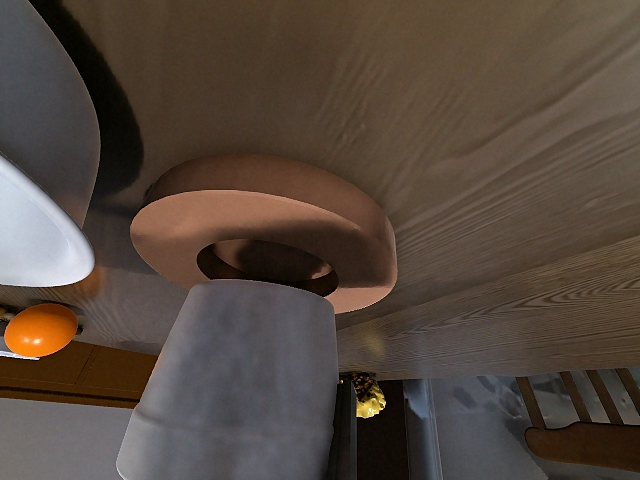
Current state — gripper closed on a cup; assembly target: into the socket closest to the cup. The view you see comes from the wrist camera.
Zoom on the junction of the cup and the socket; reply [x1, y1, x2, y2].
[80, 130, 430, 480]
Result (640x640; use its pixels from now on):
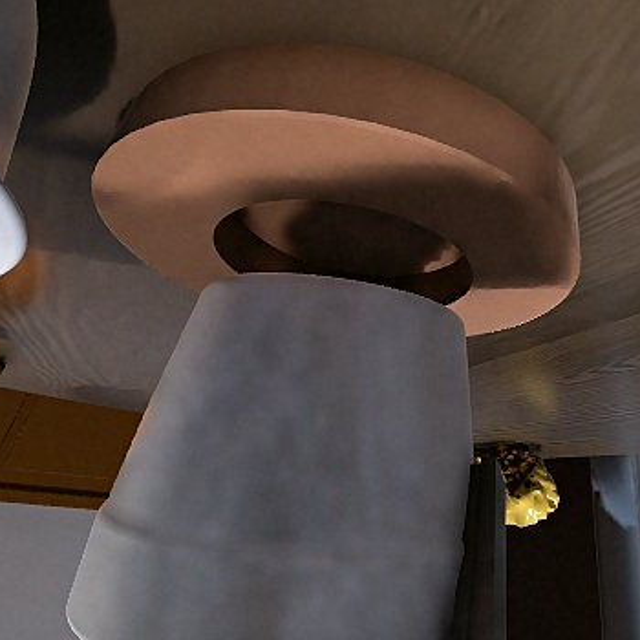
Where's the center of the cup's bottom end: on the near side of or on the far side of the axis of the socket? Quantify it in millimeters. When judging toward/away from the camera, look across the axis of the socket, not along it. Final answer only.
Near side, 4.4 mm
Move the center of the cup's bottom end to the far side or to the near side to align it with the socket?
Far side
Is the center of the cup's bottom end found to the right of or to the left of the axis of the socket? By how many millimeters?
Right, 0.4 mm
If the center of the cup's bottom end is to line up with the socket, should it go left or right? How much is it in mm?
Left, 0.4 mm
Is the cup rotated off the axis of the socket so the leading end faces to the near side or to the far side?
Near side
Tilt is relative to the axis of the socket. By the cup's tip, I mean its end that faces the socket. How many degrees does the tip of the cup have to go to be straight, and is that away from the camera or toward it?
8°, away from the camera
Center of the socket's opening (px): (346, 269)
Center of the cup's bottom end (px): (339, 306)
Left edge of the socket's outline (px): (214, 245)
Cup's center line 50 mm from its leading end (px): (302, 514)
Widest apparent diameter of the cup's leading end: 257 px
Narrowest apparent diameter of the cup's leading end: 51 px
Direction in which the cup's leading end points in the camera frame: [0.10, -0.91, 0.41]
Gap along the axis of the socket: 13.3 mm
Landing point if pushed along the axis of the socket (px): (348, 263)
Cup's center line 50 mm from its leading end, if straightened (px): (296, 517)
